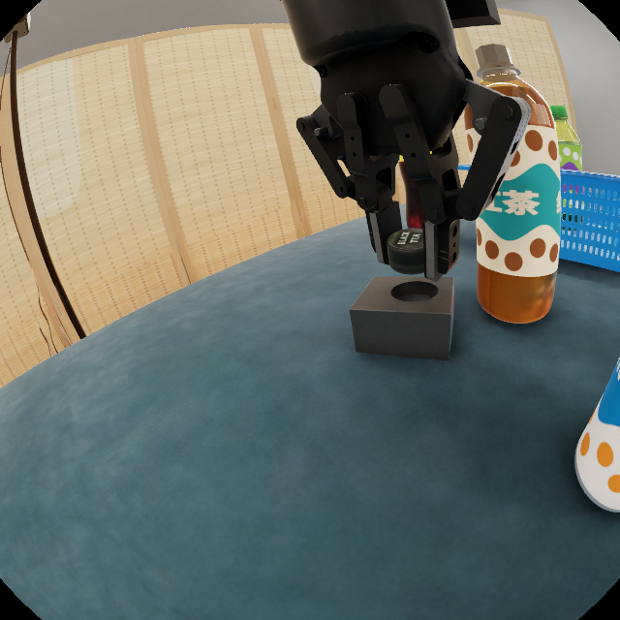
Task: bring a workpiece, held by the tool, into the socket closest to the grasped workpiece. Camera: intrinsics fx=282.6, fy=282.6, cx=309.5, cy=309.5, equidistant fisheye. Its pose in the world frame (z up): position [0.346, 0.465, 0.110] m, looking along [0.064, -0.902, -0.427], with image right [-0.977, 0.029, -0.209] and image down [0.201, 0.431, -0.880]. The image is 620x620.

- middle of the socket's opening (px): (414, 290)
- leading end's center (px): (412, 261)
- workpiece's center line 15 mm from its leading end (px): (410, 240)
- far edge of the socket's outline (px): (413, 281)
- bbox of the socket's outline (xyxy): [390, 281, 438, 301]
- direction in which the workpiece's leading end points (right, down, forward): [0.28, 0.74, 0.61]
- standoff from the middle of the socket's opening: 19.5 mm
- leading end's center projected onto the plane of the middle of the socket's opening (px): (414, 289)
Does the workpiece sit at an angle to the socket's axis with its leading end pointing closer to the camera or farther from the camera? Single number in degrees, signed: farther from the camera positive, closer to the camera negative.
14
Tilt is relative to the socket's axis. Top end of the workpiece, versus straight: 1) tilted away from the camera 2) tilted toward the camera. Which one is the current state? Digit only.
2
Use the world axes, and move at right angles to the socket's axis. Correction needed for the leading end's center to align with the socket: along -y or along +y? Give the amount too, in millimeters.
+y, 1.6 mm
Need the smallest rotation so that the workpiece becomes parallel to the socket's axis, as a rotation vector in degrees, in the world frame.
[13, -5, 0]
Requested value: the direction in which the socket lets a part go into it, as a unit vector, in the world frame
[0.00, 0.00, -1.00]
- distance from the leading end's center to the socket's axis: 1.8 mm
